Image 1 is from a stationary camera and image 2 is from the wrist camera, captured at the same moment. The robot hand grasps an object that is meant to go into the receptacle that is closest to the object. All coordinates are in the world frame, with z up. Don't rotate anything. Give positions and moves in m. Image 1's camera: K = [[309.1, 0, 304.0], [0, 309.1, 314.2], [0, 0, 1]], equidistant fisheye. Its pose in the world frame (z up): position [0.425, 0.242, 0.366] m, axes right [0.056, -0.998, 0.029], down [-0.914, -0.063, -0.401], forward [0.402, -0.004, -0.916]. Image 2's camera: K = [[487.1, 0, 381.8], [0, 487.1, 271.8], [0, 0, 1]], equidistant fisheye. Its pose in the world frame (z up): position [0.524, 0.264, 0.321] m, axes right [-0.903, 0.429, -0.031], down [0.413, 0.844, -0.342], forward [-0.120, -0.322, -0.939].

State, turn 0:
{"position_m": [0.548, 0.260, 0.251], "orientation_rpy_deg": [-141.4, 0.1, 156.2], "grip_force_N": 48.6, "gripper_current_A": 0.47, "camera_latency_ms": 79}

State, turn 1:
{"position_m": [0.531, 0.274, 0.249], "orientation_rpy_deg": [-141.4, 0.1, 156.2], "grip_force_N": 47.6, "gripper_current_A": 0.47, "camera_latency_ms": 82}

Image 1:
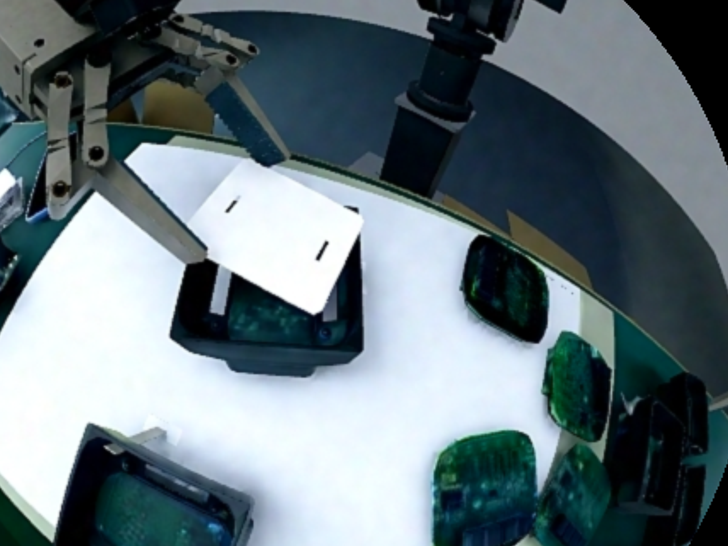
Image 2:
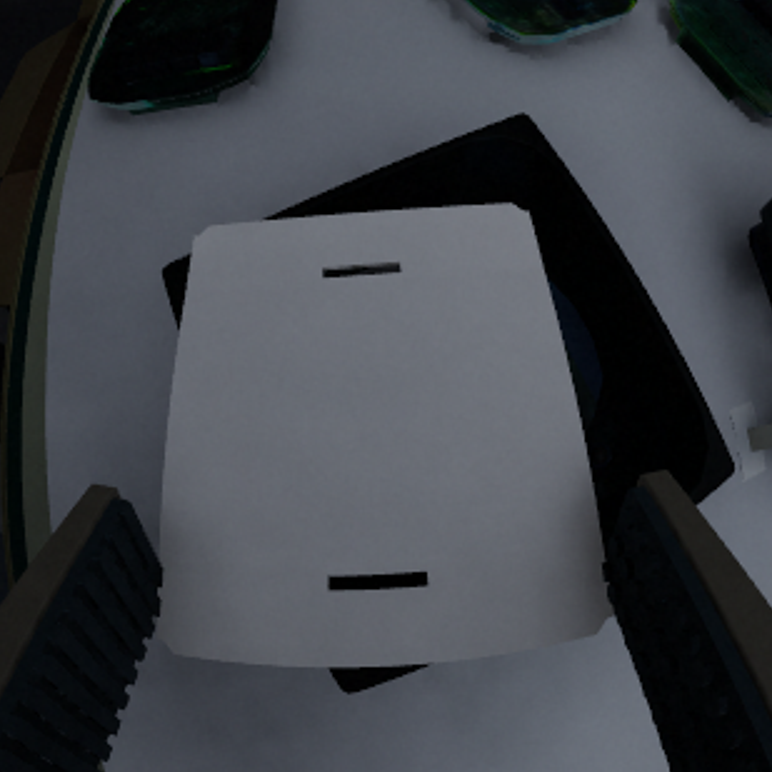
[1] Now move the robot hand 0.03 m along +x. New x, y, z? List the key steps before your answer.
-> Now at [0.531, 0.274, 0.249]
Move by [0.030, 0.000, 0.000]
x: 0.531 + 0.030 = 0.561
y: 0.274 + 0.000 = 0.274
z: 0.249 + 0.000 = 0.249
Answer: [0.561, 0.274, 0.249]
